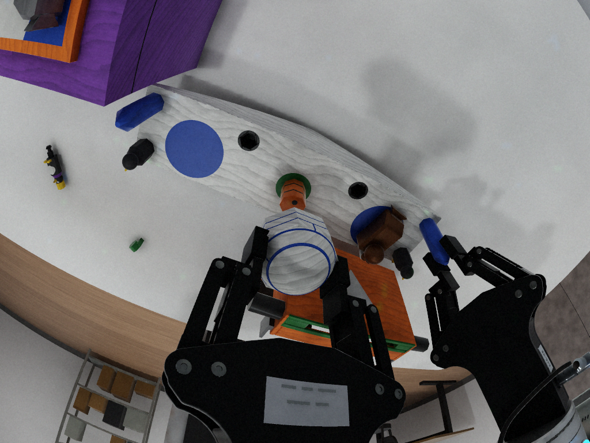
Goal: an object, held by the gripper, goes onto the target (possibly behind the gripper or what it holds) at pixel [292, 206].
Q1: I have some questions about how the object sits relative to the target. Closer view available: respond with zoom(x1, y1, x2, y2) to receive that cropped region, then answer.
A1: zoom(210, 180, 380, 350)
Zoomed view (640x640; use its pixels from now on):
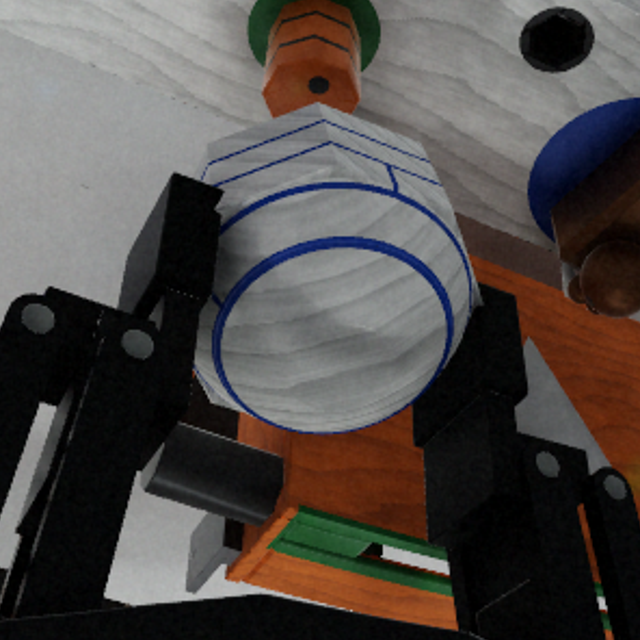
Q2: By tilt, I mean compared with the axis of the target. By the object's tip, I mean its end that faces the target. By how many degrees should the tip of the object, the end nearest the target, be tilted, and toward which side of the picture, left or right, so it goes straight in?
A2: 8° to the right
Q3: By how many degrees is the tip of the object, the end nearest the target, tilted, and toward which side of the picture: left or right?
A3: 8° to the left
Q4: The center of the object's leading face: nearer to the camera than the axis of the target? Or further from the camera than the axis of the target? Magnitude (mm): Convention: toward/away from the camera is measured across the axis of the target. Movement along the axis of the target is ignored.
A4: 2.8 mm further
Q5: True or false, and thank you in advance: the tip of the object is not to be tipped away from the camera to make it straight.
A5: True
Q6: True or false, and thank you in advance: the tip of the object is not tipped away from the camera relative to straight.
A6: False
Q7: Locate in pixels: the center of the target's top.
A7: [310, 98]
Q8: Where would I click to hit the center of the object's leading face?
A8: [309, 235]
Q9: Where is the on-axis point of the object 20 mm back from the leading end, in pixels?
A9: [328, 316]
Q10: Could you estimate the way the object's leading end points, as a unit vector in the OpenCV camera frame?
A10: [-0.12, -0.44, 0.89]
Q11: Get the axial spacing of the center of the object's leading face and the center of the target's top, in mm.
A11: 29.9
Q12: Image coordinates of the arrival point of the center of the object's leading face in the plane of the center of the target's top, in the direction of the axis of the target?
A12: [316, 113]
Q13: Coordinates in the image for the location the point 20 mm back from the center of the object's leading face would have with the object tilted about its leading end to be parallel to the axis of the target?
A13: [303, 341]
